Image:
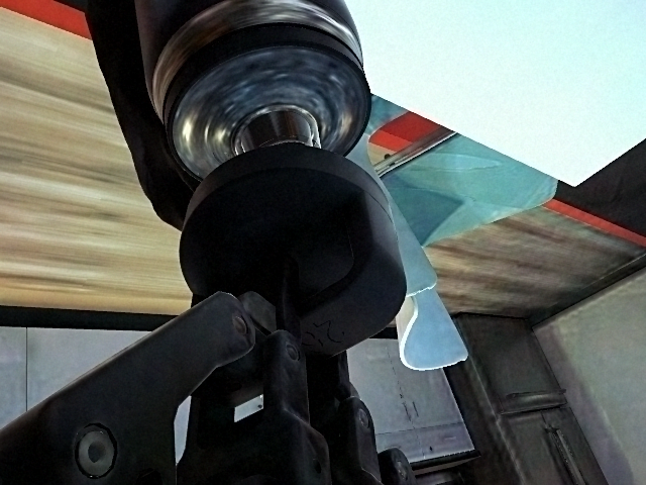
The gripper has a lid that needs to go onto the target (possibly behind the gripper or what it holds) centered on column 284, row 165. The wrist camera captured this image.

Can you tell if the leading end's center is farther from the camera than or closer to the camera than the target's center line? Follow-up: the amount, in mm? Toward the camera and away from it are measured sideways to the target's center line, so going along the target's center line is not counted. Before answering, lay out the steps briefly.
Leading end at (290, 236), target at (284, 165)
Gap along the axis ≈ 18.2 mm
Pushed straight on, it lands at (279, 197)
Its miss has a component of 29.0 px farther from the camera
Scale that way ≈ 1.66 px/mm
Offset = 29.0 / 1.66 = 17.5 mm
Final answer: Farther, 17.5 mm
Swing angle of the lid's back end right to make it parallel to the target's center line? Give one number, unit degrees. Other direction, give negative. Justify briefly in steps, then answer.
Leading end at (290, 236)
10 mm back along its center line: (290, 253)
If it were straight, that would be at (296, 259)
The difference has a component of 4.4 px left
At about 2.83 px/mm, that's 4.4 / 2.83 = 1.6 mm
Its back end leans asin(1.6 / 10) = 9° that way, so its leading end points right
Final answer: 9
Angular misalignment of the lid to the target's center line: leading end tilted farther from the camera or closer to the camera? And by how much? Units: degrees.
Farther, 22°
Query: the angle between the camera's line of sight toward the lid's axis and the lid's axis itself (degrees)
38°
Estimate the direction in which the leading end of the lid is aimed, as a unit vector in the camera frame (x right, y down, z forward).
[-0.05, -0.62, 0.78]
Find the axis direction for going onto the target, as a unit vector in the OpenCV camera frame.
[-0.26, -0.83, 0.50]
